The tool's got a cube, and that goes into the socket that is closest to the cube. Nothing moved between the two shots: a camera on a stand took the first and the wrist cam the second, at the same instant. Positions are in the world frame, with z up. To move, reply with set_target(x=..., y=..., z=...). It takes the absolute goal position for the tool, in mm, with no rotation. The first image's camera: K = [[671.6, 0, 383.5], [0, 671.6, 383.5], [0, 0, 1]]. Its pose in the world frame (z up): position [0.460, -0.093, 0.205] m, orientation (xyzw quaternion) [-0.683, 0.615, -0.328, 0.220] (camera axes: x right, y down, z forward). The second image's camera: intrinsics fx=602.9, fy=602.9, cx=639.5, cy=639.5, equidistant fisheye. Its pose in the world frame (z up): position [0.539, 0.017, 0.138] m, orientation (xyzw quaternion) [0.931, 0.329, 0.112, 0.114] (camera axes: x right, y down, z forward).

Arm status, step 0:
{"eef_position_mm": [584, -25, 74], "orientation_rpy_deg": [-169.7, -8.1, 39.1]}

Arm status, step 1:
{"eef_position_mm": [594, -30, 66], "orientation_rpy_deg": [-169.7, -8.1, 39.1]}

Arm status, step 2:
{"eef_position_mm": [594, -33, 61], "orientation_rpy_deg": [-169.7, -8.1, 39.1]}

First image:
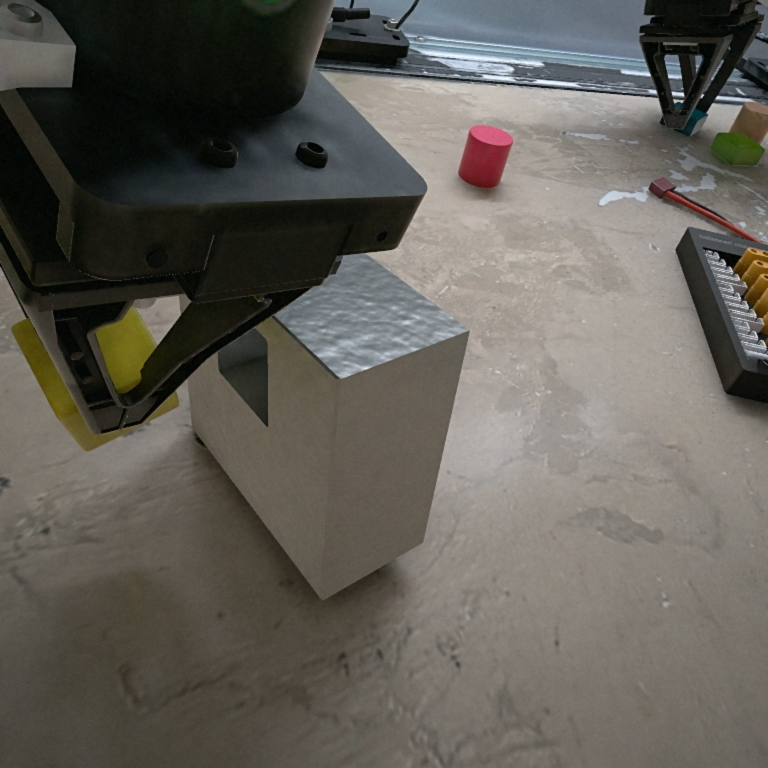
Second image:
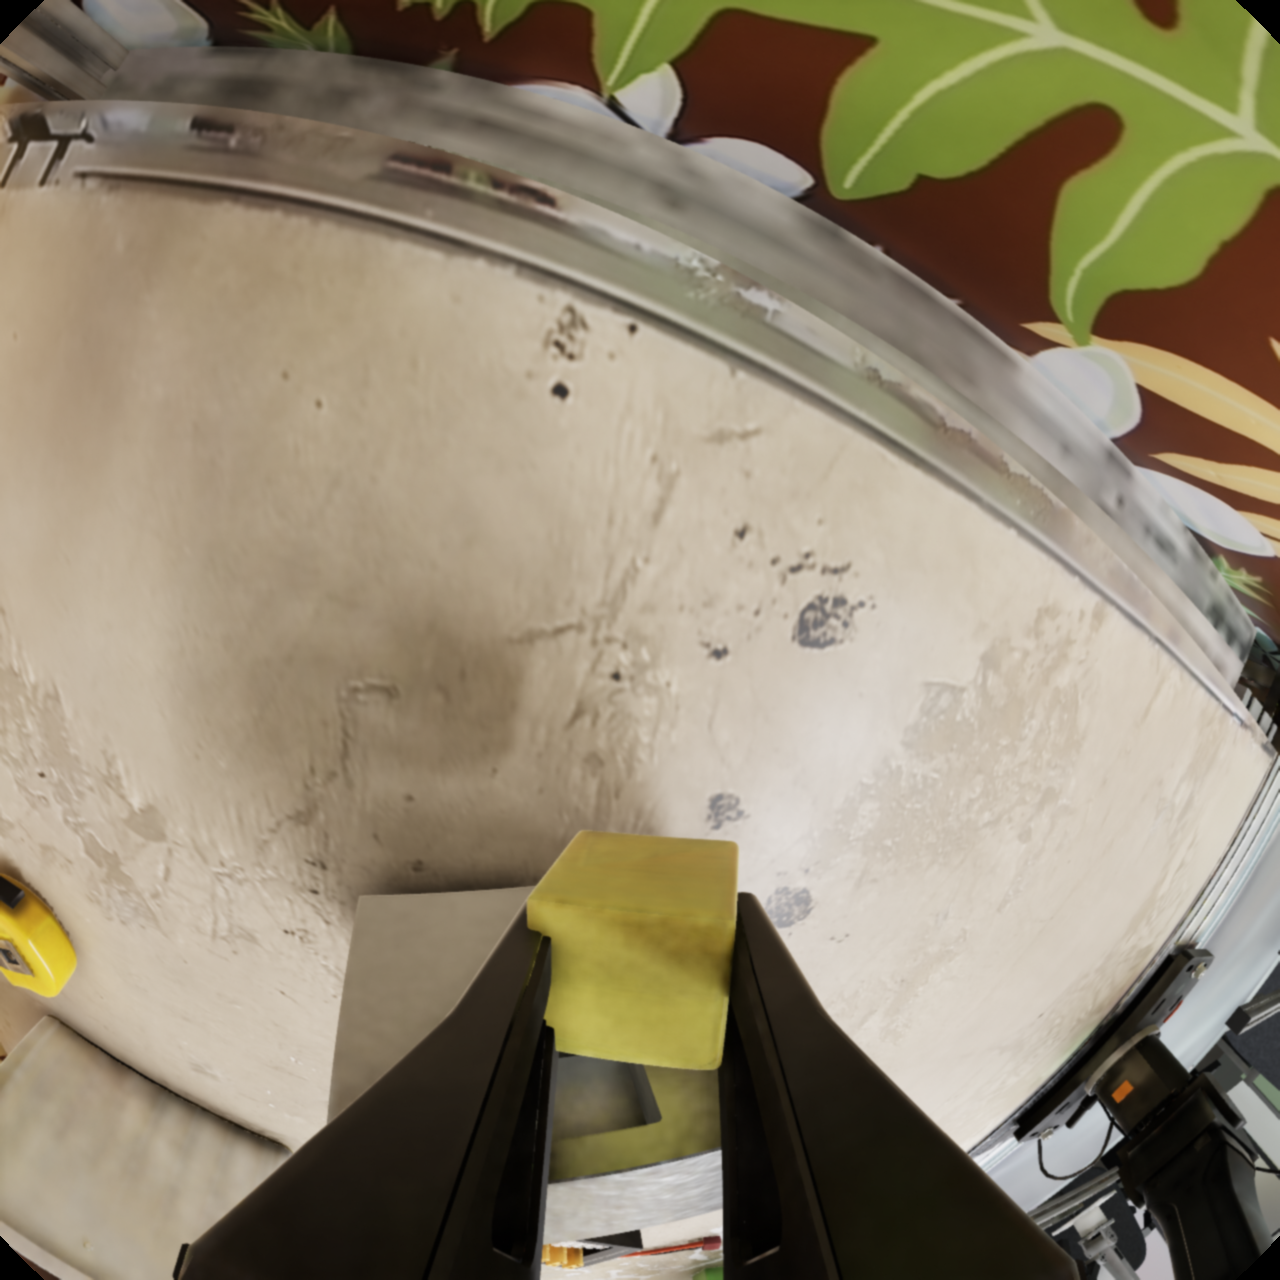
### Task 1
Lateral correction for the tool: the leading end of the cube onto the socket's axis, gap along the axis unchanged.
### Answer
set_target(x=582, y=-42, z=61)
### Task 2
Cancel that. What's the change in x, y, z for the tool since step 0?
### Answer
[10, -8, -13]
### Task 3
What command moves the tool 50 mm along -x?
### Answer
set_target(x=544, y=-33, z=61)
